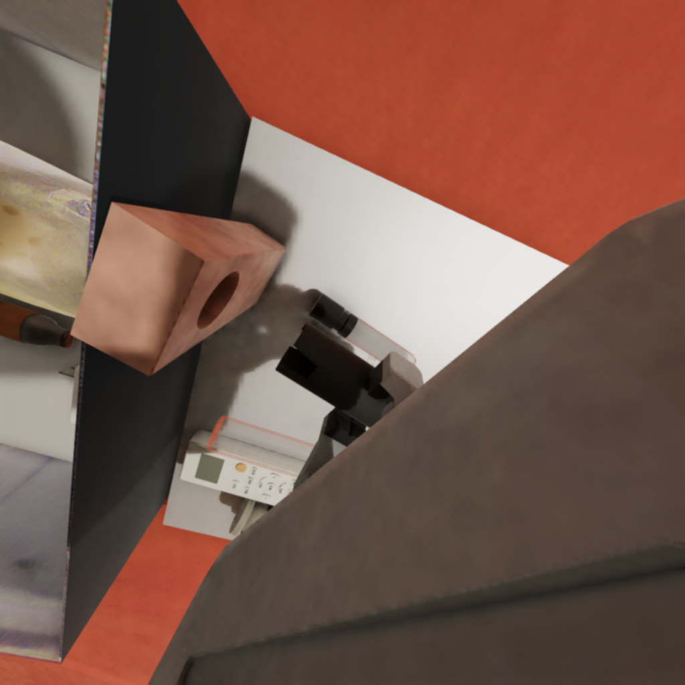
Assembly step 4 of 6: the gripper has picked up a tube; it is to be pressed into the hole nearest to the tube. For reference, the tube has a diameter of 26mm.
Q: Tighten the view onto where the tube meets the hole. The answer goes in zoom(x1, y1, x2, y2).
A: zoom(160, 170, 470, 480)
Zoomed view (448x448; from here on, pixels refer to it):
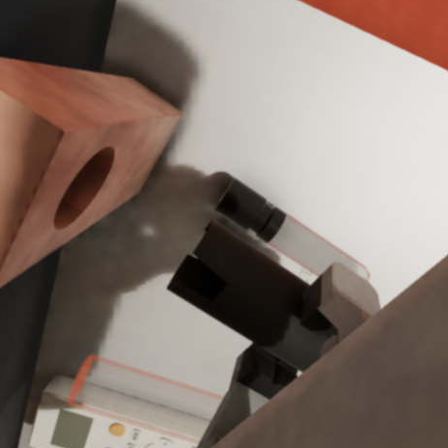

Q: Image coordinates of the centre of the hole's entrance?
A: (86, 188)

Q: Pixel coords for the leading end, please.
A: (189, 253)

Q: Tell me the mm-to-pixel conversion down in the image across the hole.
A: 3.5

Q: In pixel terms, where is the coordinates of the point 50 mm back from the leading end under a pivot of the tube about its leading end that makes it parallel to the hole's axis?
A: (317, 331)

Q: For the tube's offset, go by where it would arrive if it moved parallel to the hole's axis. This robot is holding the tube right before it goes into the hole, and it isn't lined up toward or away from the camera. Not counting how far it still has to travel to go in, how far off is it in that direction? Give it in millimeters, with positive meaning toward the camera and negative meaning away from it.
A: -4.2 mm

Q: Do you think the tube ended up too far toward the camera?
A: No

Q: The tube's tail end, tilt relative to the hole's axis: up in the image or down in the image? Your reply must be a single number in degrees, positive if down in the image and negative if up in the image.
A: 1

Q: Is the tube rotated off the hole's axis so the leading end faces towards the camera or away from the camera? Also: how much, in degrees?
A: towards, 1°

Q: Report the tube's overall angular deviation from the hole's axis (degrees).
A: 2°
